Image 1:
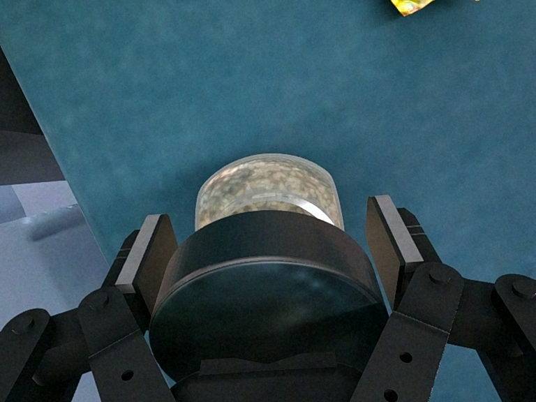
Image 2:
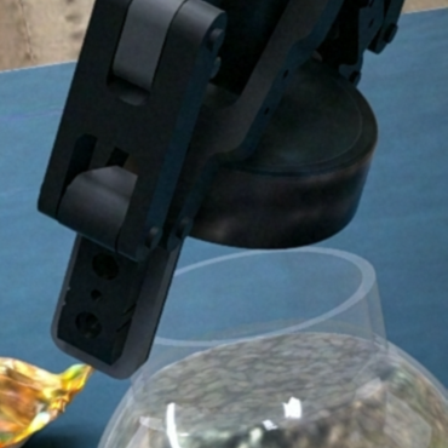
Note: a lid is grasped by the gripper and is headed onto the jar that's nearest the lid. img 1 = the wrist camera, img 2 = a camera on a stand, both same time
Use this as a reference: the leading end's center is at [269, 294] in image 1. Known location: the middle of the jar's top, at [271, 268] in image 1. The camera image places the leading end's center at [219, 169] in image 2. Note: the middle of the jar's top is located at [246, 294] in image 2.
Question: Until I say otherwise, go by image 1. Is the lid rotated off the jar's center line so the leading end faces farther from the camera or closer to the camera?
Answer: closer
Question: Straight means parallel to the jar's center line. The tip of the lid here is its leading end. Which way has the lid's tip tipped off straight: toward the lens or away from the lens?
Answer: Toward the lens, by 27°.
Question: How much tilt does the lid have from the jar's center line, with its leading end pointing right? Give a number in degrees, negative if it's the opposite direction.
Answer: -1
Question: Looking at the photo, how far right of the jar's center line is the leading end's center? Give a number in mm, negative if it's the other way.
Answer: -0.5
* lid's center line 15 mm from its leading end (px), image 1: [270, 335]
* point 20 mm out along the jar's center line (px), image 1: [271, 284]
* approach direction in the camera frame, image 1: [0.01, -0.10, 0.99]
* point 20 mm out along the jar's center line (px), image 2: [231, 214]
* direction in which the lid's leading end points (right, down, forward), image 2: [-0.21, 0.81, 0.54]
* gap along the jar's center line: 31.3 mm
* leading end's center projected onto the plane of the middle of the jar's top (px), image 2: [242, 295]
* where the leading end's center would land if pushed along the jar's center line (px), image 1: [270, 266]
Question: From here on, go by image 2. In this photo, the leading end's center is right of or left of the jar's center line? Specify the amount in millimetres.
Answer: left, 0.8 mm
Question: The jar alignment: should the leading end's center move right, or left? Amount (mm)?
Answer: right, 0.8 mm
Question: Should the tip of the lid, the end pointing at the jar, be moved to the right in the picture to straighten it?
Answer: Yes
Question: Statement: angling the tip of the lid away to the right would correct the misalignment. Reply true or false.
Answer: true
